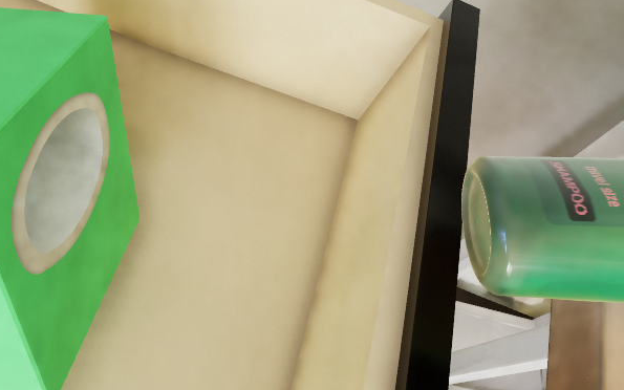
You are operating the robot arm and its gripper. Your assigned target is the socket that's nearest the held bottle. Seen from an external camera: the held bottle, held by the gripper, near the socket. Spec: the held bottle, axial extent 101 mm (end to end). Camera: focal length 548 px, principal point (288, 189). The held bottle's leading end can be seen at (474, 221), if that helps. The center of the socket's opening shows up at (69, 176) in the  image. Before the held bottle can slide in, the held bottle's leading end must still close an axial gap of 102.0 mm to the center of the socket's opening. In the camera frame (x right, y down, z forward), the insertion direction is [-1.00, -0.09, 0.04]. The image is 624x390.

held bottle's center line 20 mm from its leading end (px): (558, 224)
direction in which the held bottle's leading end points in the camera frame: [-1.00, -0.03, 0.08]
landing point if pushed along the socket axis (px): (71, 185)
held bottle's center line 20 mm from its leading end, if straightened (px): (556, 228)

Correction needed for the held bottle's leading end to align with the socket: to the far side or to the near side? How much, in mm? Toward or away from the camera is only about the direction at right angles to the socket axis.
near side, 1.7 mm

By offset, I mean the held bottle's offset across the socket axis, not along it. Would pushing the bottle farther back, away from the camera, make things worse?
Yes

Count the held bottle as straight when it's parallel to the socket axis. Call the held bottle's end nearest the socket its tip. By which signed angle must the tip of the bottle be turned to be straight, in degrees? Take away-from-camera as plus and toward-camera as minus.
-3°

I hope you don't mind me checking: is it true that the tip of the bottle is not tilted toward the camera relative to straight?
Yes

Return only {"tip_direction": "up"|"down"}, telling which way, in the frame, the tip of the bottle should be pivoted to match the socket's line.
{"tip_direction": "up"}

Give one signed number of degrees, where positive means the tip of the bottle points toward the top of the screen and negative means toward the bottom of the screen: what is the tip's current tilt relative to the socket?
-3
